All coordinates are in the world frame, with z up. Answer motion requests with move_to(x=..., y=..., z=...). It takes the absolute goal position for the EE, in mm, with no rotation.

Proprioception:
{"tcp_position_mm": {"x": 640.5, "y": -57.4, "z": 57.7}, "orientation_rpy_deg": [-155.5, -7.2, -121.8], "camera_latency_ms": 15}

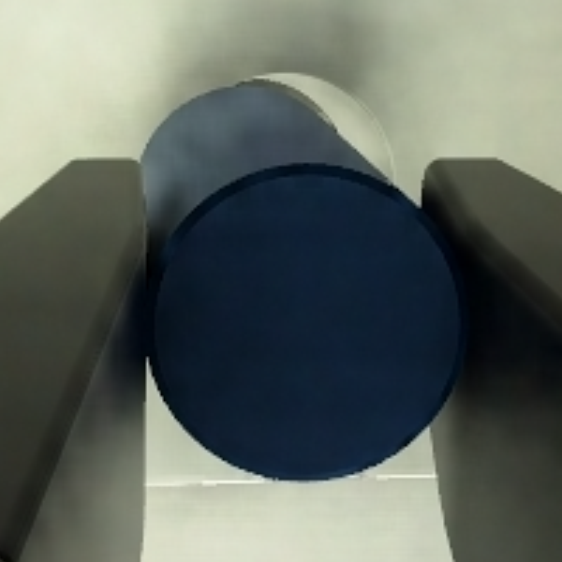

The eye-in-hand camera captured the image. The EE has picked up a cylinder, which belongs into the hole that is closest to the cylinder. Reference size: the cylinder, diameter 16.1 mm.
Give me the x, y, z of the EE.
{"x": 640.5, "y": -57.4, "z": 57.7}
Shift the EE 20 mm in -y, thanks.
move_to(x=640.5, y=-77.4, z=57.7)
